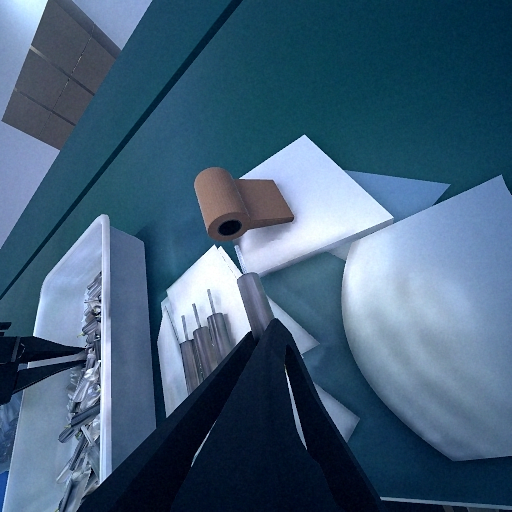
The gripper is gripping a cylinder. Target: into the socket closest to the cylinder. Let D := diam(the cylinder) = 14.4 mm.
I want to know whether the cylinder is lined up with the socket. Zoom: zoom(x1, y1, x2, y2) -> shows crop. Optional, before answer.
zoom(150, 200, 290, 340)
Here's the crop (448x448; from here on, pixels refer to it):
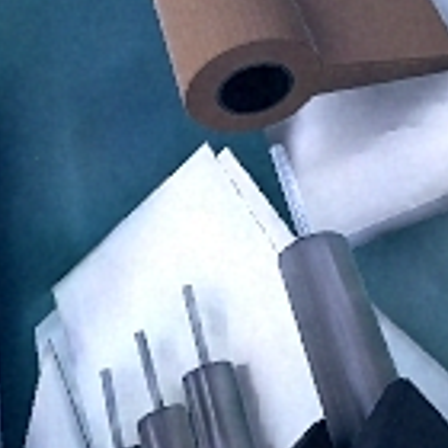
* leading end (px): (276, 147)
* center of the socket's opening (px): (255, 89)
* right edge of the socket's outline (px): (289, 78)
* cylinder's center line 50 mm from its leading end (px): (350, 362)
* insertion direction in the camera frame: [-0.34, -0.83, 0.44]
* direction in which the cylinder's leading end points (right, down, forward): [-0.32, -0.79, 0.52]
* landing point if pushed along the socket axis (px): (257, 95)
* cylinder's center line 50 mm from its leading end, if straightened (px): (355, 366)
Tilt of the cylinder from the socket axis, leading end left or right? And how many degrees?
right, 1 deg
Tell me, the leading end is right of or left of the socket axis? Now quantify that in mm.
0.0 mm
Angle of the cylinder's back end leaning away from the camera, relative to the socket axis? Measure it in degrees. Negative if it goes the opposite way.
-5
